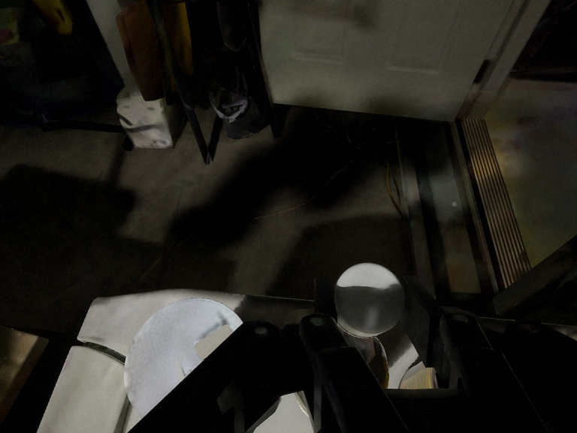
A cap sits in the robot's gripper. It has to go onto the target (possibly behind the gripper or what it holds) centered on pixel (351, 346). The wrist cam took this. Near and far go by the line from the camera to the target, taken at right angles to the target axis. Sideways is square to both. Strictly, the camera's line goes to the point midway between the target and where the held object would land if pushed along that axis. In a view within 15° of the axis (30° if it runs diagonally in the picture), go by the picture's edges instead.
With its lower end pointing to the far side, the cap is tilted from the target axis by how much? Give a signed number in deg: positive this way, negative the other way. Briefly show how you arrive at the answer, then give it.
If it were straight, the cap would be seen about 22° from end-on
It's seen about 13° from end-on
Its top leans 22 - 13 = 9° to the near side, so its lower end points to the far side
=> +9

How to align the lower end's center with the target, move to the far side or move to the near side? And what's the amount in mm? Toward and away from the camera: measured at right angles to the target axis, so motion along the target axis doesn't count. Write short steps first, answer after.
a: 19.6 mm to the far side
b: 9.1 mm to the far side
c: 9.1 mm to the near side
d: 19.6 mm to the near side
Lower end at (362, 303), target at (351, 346)
Gap along the axis ≈ 38.9 mm
Pushed straight on, it lands at (351, 326)
Its miss has a component of 16.2 px to the far side
Scale that way ≈ 1.78 px/mm
Offset = 16.2 / 1.78 = 9.1 mm
=> c

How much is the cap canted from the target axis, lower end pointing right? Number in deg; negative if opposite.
-6

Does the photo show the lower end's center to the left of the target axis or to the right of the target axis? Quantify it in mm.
4.8 mm left

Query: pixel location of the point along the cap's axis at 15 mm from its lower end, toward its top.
(368, 298)

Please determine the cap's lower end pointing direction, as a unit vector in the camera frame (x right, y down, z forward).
[0.01, 0.35, 0.94]

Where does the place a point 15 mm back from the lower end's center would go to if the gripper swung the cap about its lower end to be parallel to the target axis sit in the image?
(368, 291)

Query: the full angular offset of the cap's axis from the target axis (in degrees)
12
